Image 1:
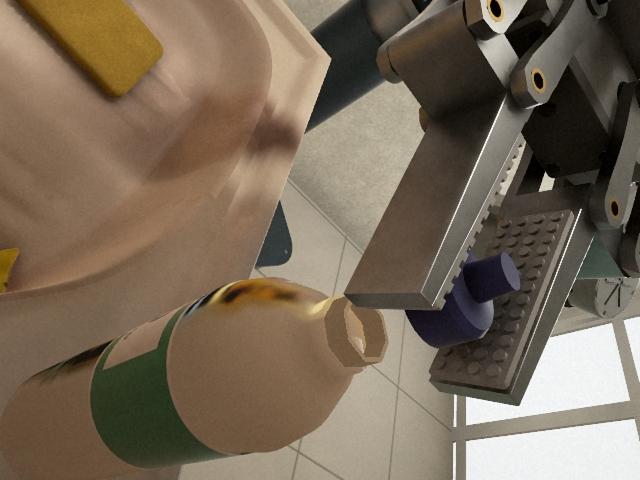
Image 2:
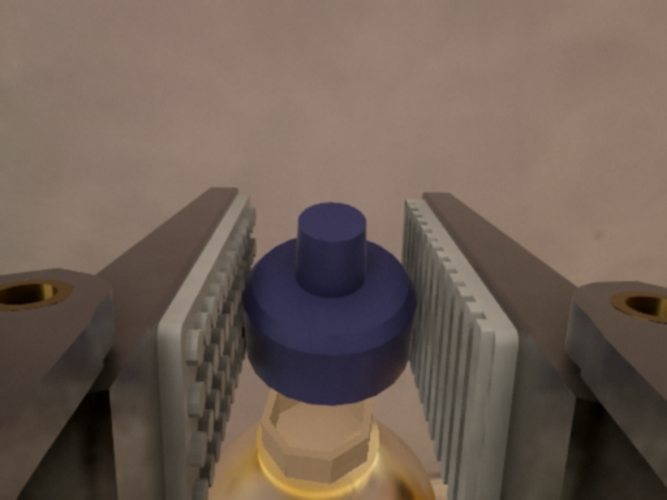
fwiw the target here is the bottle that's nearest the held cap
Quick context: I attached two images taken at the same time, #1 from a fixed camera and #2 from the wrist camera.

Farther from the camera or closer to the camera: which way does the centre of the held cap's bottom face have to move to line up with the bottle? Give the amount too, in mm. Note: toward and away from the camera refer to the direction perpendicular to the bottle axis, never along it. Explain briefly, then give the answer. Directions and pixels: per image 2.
Image 2: leading end at (328, 339), bottle at (318, 411)
Image 1: leading end at (426, 298), bottle at (366, 327)
Let g be the gap along the axis, d the offset away from image 2's camera, and s the offset to the right in image 2
s ≈ 1.5 mm
In image 2 it looks 10.5 mm out along the axis: 0.61 g + 0.79 d - 0.01 s = 10.5
In image 1 it looks 16.4 mm out along the axis: 0.83 g - 0.41 d - 0.37 s = 16.4
Solving: g = 19.5 mm, d = -1.8 mm
Answer: Farther, 1.8 mm

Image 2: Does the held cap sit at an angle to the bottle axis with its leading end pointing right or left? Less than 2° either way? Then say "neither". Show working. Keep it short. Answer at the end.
Leading end at (328, 339)
20 mm back along its center line: (331, 233)
If it were straight, that would be at (330, 234)
The difference has a component of 1.7 px right
At about 7.54 px/mm, that's 1.7 / 7.54 = 0.2 mm
Its tail end leans asin(0.2 / 20) = 1° that way, so its leading end points left
Answer: neither

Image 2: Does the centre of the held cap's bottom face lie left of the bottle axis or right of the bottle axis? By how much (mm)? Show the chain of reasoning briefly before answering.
Leading end at (328, 339), bottle at (318, 411)
Gap along the axis ≈ 19.5 mm
Pushed straight on, it lands at (327, 419)
Its miss has a component of 8.6 px right
Scale that way ≈ 5.82 px/mm
Offset = 8.6 / 5.82 = 1.5 mm
Answer: Right, 1.5 mm

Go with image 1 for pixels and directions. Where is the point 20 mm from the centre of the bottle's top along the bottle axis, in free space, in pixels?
(431, 307)

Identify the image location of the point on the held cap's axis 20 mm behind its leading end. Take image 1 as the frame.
(502, 273)

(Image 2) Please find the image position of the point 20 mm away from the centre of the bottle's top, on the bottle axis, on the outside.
(318, 329)

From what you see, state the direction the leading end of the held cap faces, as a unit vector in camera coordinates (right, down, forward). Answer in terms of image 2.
[-0.03, 0.79, 0.61]

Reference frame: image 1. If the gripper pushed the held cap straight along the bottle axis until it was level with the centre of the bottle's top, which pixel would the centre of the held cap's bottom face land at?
(365, 318)

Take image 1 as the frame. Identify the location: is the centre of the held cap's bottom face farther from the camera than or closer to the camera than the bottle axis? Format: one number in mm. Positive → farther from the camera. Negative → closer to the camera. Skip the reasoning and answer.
0.3
